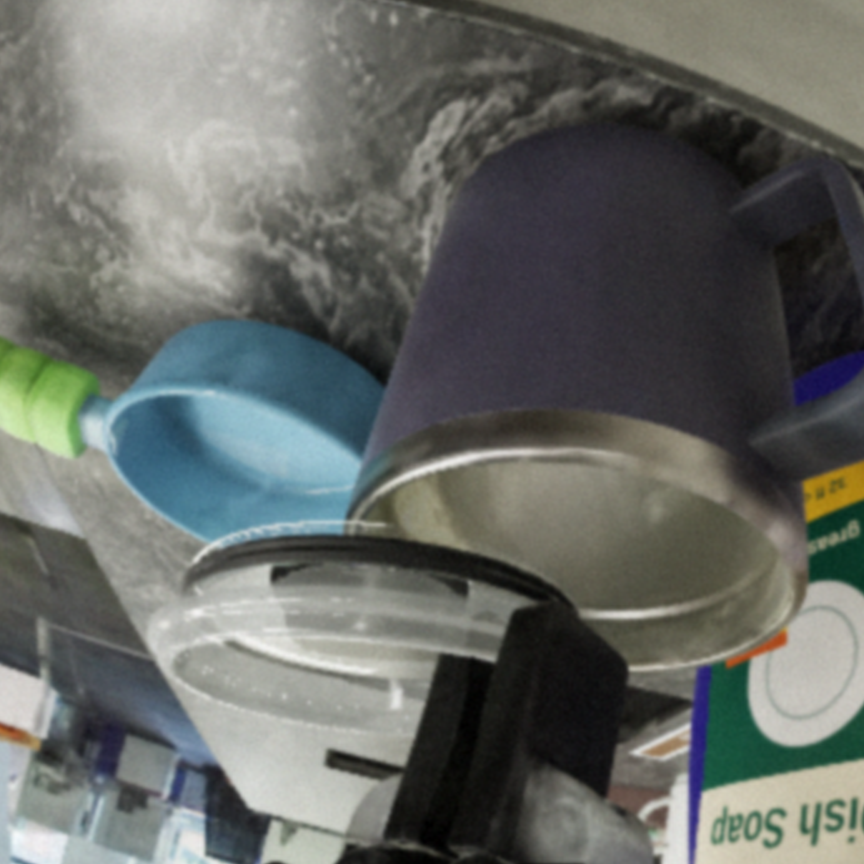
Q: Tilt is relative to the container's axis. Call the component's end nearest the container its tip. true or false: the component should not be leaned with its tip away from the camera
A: false
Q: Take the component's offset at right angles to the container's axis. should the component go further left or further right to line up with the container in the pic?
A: further right
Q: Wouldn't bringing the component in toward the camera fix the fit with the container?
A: Yes
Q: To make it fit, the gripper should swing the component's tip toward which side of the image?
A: Right
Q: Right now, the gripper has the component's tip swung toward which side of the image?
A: Left
